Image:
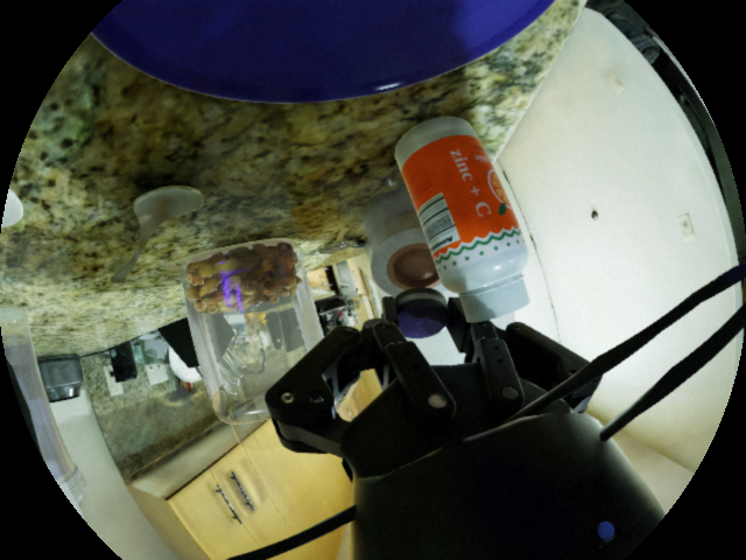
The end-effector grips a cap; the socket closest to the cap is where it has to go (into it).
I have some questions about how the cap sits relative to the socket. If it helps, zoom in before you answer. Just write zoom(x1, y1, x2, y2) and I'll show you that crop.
zoom(360, 220, 490, 350)
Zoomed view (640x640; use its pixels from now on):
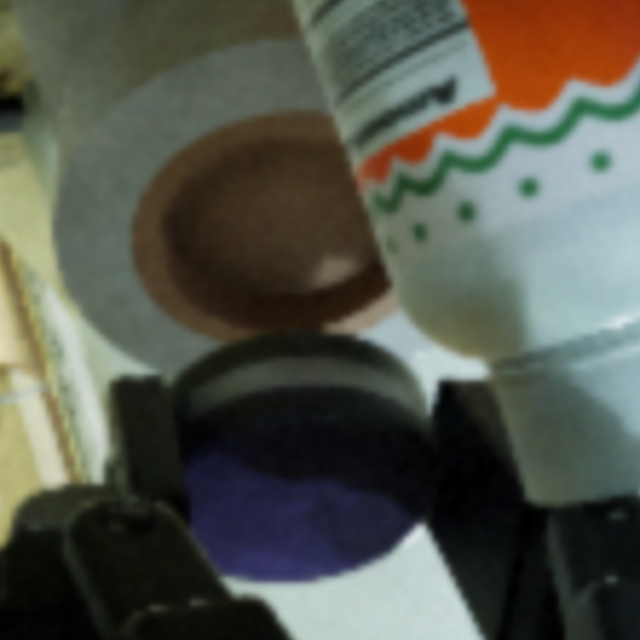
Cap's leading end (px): [288, 425]
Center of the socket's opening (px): [289, 240]
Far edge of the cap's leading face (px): [298, 506]
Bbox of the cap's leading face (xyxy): [148, 327, 427, 507]
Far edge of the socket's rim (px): [300, 331]
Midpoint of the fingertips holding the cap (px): [294, 437]
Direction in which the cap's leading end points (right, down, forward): [0.02, -0.70, 0.71]
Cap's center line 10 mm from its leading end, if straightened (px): [294, 481]
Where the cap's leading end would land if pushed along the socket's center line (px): [271, 271]
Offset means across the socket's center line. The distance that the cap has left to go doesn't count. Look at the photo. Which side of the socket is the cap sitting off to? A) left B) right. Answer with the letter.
A
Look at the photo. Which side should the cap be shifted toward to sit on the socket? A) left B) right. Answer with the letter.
B
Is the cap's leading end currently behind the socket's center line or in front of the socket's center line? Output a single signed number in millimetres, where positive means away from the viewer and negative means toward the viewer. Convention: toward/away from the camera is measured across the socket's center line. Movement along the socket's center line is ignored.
5.9
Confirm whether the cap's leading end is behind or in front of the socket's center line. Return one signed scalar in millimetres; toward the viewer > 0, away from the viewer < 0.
-5.9
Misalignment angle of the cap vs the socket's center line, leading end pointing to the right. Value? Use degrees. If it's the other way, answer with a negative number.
-1
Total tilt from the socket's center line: 1 deg
